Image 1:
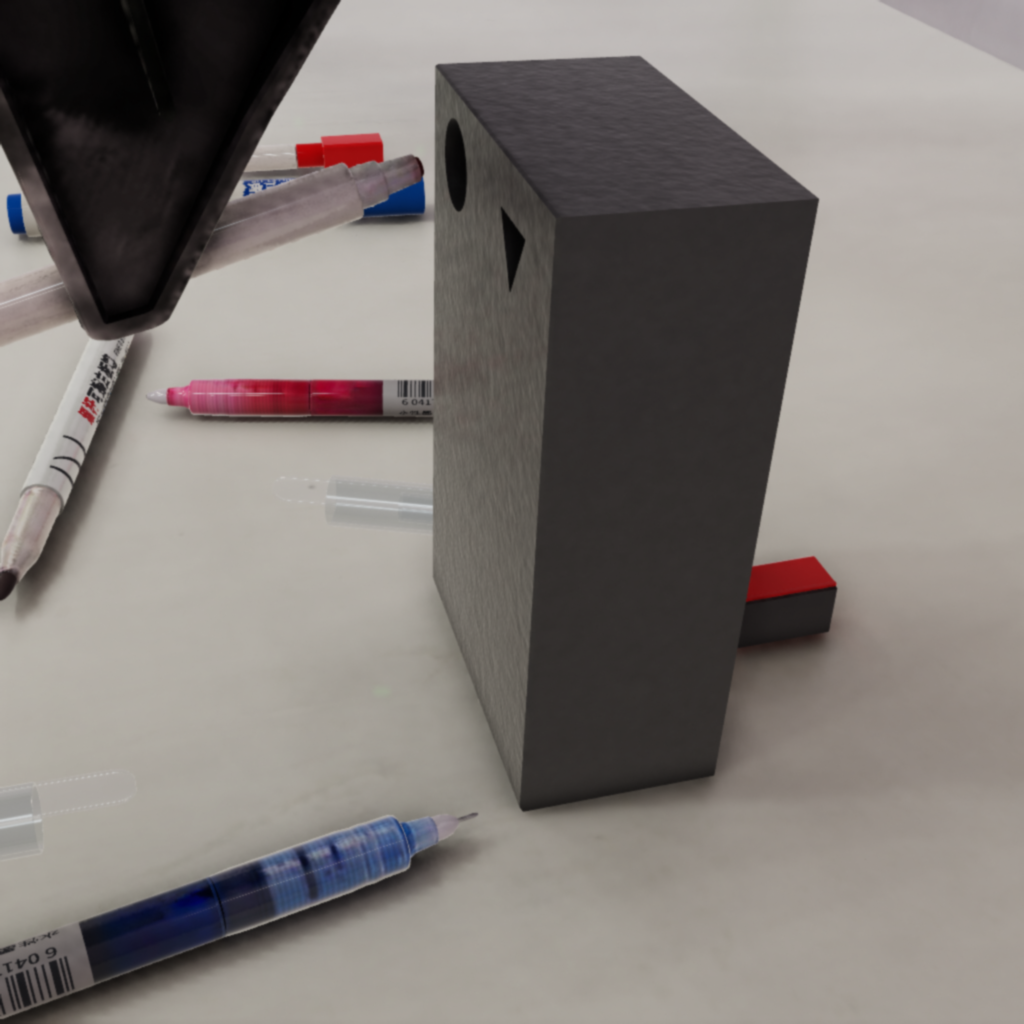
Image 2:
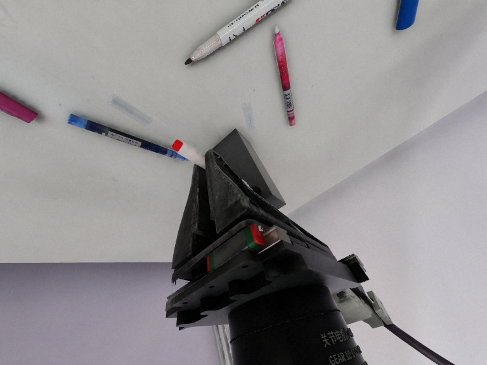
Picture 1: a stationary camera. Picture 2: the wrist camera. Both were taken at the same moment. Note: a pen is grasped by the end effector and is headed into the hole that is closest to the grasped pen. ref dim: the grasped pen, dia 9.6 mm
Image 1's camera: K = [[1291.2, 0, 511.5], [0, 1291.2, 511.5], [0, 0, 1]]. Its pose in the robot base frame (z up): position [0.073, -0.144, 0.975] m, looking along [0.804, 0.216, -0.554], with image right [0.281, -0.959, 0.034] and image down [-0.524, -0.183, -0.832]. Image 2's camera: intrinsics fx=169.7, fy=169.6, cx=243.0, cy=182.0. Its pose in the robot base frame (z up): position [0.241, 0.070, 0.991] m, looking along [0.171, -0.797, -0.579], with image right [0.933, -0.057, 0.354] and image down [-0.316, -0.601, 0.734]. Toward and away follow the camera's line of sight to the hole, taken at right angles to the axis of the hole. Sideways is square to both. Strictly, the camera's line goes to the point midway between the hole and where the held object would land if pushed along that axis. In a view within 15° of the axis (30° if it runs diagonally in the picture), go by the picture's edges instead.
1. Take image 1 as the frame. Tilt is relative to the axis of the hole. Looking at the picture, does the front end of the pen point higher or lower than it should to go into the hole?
higher
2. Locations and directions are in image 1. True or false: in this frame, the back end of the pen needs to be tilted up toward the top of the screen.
True
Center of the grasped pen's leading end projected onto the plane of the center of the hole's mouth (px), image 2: (254, 193)
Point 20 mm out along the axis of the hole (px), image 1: (338, 172)
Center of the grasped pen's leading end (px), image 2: (252, 191)
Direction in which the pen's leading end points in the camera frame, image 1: [0.91, -0.38, 0.19]
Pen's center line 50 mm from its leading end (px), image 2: (212, 166)
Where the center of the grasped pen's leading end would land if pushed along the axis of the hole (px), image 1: (454, 163)
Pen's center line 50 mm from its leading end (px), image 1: (138, 266)
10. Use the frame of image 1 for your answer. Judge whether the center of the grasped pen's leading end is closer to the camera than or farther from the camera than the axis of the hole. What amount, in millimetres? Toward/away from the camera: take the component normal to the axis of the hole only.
0 mm
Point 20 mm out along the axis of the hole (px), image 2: (243, 187)
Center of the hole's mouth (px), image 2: (254, 193)
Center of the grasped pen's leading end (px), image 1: (421, 165)
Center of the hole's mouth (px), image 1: (455, 165)
